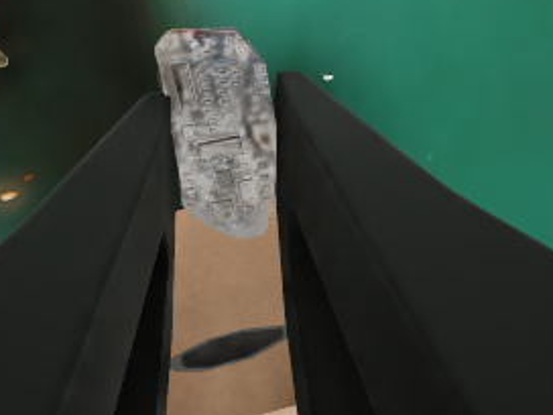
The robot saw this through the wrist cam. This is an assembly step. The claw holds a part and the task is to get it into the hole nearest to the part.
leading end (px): (247, 236)
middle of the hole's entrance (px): (232, 347)
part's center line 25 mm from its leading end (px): (205, 53)
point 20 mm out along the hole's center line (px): (186, 236)
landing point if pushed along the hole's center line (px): (291, 355)
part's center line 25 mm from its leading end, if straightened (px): (181, 59)

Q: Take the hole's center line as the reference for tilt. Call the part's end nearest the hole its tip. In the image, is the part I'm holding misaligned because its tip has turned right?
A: No

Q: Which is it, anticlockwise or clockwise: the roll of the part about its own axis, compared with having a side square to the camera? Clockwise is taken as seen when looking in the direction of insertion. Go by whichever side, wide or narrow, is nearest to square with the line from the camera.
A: clockwise

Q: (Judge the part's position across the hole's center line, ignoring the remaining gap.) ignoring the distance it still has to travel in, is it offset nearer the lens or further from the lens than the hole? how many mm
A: nearer the lens, 5.6 mm

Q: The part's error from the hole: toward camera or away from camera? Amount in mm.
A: Toward camera, 5.6 mm.
